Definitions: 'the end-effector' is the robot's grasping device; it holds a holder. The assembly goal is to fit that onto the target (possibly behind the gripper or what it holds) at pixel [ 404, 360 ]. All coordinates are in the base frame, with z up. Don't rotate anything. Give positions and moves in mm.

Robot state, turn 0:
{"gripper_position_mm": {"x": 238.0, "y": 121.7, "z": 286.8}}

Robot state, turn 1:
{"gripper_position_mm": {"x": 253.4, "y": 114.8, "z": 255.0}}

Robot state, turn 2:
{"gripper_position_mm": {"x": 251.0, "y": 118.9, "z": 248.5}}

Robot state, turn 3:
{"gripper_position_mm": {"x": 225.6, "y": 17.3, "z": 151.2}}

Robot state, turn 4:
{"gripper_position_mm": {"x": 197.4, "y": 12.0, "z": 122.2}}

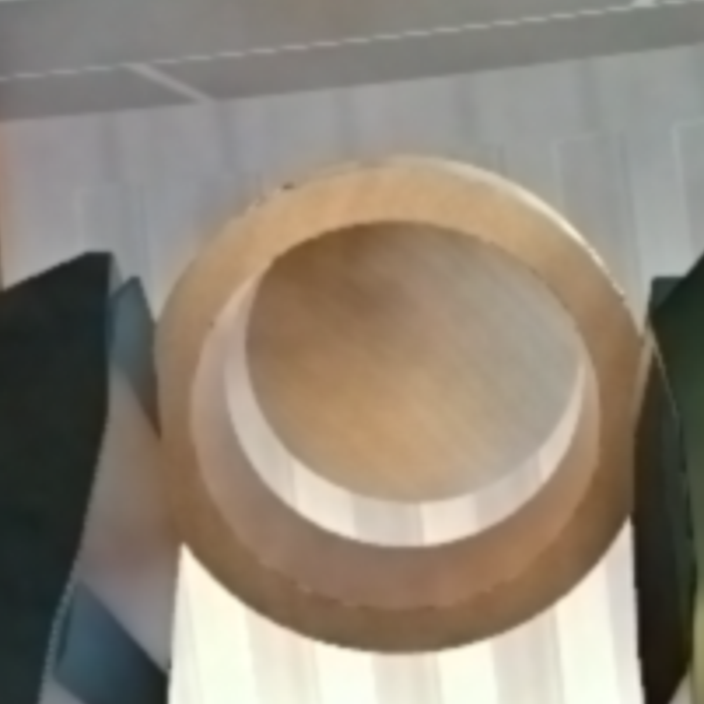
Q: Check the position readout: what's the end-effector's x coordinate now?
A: 197.4 mm

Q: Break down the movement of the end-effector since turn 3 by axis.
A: {"x": -28.2, "y": -5.3, "z": -29.0}
